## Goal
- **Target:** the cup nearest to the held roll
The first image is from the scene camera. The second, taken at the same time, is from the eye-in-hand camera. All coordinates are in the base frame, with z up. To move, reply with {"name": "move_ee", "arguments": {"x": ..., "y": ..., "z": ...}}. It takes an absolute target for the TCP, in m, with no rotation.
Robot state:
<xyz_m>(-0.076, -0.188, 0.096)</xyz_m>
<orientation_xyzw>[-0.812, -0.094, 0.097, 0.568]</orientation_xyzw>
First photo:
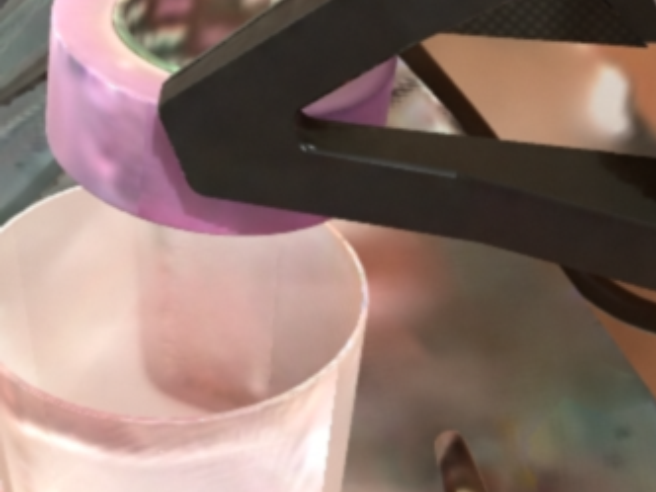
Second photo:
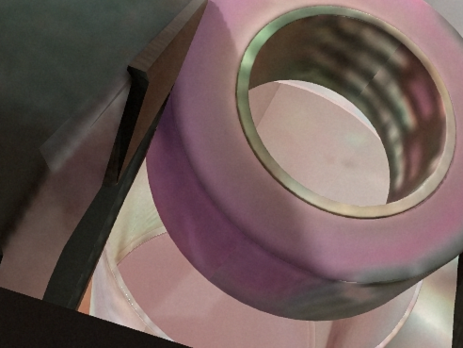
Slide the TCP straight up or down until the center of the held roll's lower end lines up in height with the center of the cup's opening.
{"name": "move_ee", "arguments": {"x": -0.076, "y": -0.188, "z": 0.070}}

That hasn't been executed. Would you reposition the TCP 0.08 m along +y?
{"name": "move_ee", "arguments": {"x": -0.076, "y": -0.108, "z": 0.096}}
